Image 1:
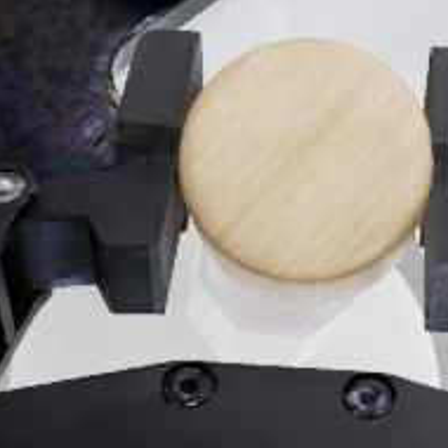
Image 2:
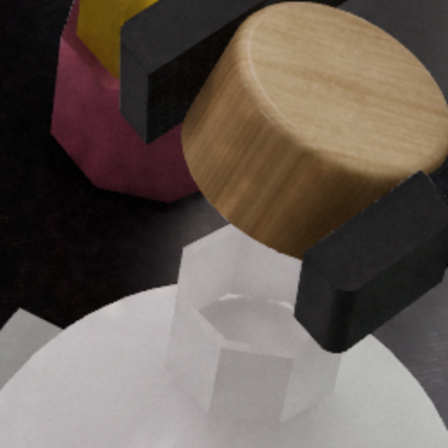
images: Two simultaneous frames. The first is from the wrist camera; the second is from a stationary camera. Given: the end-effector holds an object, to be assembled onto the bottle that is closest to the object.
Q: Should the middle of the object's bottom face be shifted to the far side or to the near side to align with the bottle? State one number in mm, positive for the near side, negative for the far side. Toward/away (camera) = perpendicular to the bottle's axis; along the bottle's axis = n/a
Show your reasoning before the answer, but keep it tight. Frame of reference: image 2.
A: Image 2: bottom at [289, 174], bottle at [265, 287]
Image 1: bottom at [307, 190], bottle at [280, 259]
Let g be the gap along the axis, d the offset away from image 2's camera, and s the offset to the right in image 2
s ≈ 0.1 mm
In image 2 it looks 14.4 mm out along the axis: 0.67 g + 0.74 d = 14.4
In image 1 it looks 9.5 mm out along the axis: 0.46 g - 0.52 d - 0.72 s = 9.5
Solving: g = 21.2 mm, d = 0.3 mm
Final answer: 0.3
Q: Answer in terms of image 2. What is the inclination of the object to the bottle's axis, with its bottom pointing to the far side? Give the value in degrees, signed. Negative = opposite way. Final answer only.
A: -5
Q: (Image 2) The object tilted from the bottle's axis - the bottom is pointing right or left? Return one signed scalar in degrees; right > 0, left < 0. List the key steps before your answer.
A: Bottom at [289, 174]
10 mm back along its center line: [324, 120]
If it were straight, that would be at [300, 117]
The difference has a component of 23.8 px right
At about 8.16 px/mm, that's 23.8 / 8.16 = 2.9 mm
Its back end leans asin(2.9 / 10) = 17° that way, so its bottom points left
Final answer: -17
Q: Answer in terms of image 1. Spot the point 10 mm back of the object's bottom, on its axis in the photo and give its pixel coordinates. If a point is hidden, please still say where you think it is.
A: [306, 168]
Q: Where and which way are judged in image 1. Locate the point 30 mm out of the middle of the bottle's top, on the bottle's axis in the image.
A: [320, 154]
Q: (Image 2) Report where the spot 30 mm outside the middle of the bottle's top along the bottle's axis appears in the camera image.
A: [298, 125]
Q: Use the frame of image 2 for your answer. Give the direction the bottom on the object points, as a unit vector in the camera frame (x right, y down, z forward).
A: [-0.46, 0.68, 0.58]
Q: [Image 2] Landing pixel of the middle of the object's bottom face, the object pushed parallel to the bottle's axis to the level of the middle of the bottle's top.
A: [266, 286]
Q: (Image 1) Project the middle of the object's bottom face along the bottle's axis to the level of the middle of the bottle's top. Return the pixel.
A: [280, 261]
